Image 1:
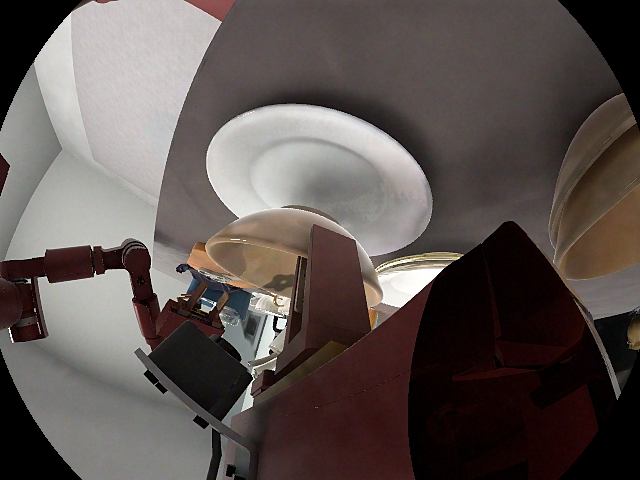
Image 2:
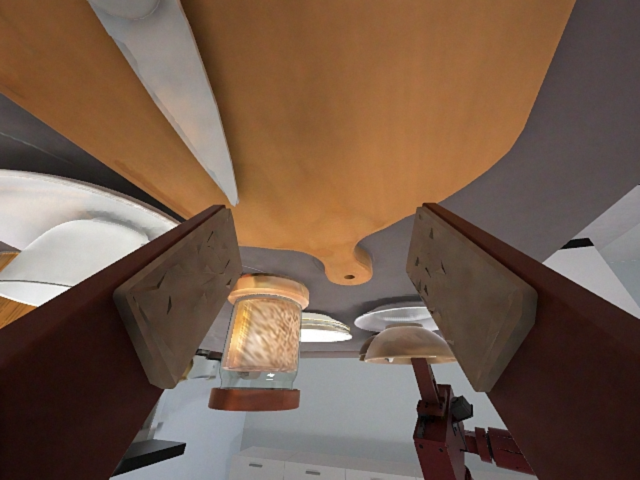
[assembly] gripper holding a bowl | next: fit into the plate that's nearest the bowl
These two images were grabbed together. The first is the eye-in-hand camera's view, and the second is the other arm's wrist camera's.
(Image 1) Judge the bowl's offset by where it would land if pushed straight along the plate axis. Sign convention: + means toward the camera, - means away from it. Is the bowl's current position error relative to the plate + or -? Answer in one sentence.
The error is -.
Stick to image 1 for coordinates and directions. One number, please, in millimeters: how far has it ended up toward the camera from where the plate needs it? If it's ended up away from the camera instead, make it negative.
-14.9 mm
